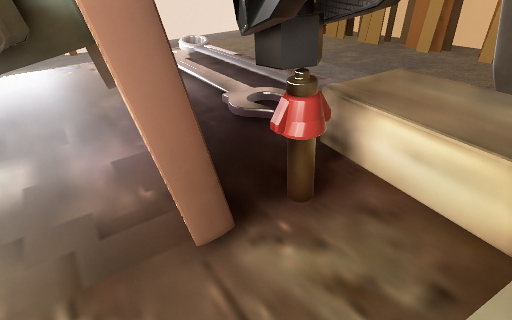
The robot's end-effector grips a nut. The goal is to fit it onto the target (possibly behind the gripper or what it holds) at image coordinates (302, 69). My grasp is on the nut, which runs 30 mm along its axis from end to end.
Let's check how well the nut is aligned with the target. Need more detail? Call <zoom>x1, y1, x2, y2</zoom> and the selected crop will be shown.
<zoom>250, 10, 350, 110</zoom>
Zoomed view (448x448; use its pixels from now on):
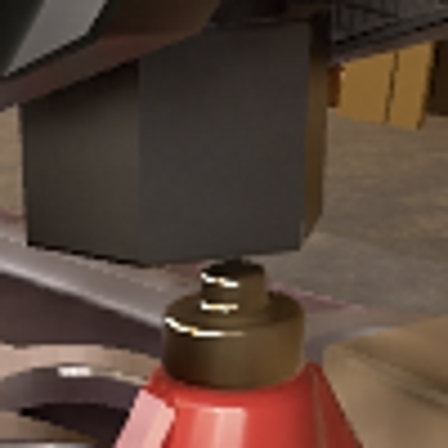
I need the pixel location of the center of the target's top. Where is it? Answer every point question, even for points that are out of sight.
(233, 266)
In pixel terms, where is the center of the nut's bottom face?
(176, 233)
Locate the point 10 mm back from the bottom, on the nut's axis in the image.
(176, 100)
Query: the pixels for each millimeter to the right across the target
13.4
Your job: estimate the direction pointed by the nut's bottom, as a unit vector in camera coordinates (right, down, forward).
[0.05, 0.88, 0.48]
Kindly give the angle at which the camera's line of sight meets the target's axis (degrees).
75°
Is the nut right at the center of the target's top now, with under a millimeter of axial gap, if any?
yes
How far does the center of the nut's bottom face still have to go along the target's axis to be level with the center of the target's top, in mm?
0.6 mm
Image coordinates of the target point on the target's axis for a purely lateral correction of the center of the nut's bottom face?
(233, 259)
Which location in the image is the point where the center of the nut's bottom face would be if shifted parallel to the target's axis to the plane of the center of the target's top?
(176, 240)
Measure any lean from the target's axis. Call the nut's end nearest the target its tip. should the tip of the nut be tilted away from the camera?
yes
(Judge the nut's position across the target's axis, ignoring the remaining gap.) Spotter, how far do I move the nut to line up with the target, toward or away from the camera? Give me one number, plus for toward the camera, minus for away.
+8.4 mm
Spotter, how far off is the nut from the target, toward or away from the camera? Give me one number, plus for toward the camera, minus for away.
-8.4 mm
